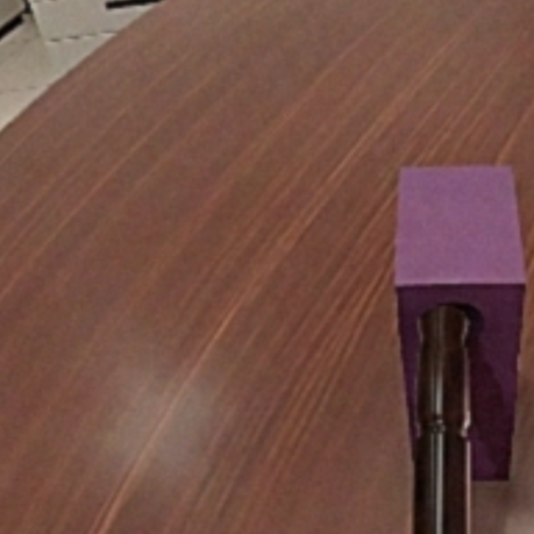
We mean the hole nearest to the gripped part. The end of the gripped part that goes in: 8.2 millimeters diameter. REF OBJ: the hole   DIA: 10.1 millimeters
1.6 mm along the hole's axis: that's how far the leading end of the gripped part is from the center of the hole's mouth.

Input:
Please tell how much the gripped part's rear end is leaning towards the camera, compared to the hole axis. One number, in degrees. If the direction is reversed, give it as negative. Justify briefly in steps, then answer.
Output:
Leading end at [442, 316]
30 mm back along its center line: [441, 480]
If it were straight, that would be at [444, 458]
The difference has a component of 26.7 px away from the camera
At about 3.89 px/mm, that's 26.7 / 3.89 = 6.9 mm
Its rear end leans asin(6.9 / 30) = 13° that way, so its leading end points towards the camera
Answer: -13

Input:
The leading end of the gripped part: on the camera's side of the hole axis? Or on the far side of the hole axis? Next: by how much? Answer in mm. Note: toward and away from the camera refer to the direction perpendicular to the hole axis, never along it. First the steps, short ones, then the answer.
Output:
Leading end at [442, 316], hole at [454, 323]
Gap along the axis ≈ 1.6 mm
Pushed straight in, it lands at [442, 310]
Its miss has a component of 12.8 px towards the camera
Scale that way ≈ 4.17 px/mm
Offset = 12.8 / 4.17 = 3.1 mm
Answer: camera's side, 3.1 mm

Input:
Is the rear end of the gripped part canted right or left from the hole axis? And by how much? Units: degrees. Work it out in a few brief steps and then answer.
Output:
Leading end at [442, 316]
30 mm back along its center line: [441, 480]
If it were straight, that would be at [444, 458]
The difference has a component of 4.2 px left
At about 6.81 px/mm, that's 4.2 / 6.81 = 0.6 mm
Its rear end leans asin(0.6 / 30) = 1° that way, so its leading end points right
Answer: left, 1 deg
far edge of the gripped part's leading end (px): [443, 329]
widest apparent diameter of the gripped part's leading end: 50 px
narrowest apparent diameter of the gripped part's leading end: 26 px
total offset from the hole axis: 3.6 mm
